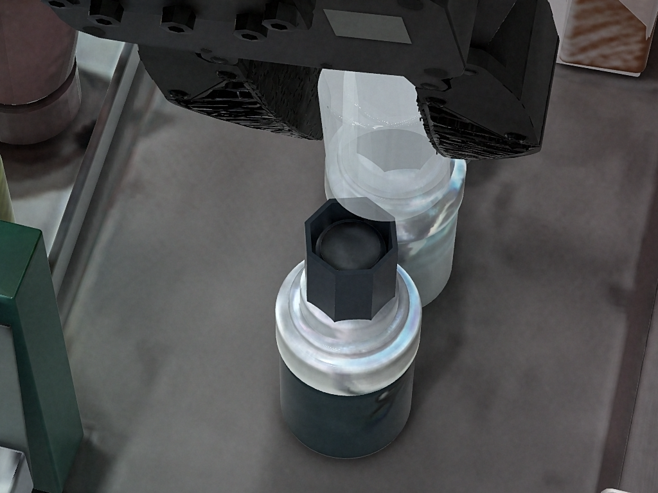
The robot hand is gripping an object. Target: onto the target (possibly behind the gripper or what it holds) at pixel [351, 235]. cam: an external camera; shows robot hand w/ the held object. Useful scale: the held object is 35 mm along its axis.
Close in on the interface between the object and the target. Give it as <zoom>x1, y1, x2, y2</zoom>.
<zoom>260, 40, 600, 380</zoom>
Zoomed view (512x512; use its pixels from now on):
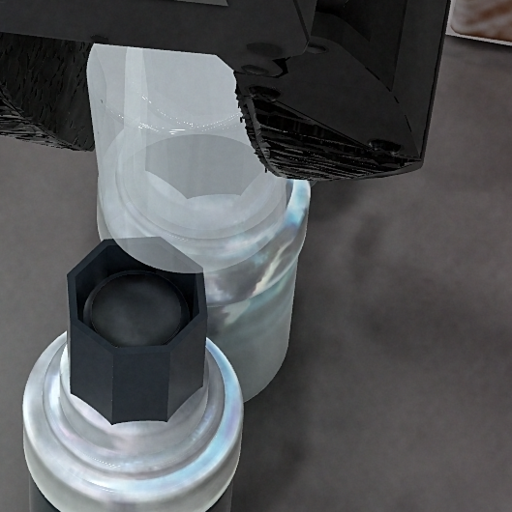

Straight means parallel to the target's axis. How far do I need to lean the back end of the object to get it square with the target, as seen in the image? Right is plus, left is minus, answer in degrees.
5°

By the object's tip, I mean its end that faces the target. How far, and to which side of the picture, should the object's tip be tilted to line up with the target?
5° to the left

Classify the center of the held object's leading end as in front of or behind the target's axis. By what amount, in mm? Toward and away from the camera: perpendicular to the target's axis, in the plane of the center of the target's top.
7.0 mm behind

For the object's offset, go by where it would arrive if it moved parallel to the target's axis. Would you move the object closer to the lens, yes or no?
Yes

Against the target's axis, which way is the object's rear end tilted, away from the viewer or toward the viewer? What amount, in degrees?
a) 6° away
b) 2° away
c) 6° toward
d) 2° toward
a
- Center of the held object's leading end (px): (194, 202)
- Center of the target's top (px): (136, 294)
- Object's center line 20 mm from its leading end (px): (187, 124)
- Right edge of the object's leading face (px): (286, 201)
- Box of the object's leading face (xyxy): [103, 134, 286, 273]
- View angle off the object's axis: 41°
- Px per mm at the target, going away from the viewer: 4.8
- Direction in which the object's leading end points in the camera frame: [0.08, 0.62, 0.78]
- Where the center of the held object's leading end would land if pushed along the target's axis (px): (190, 263)
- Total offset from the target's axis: 11.6 mm
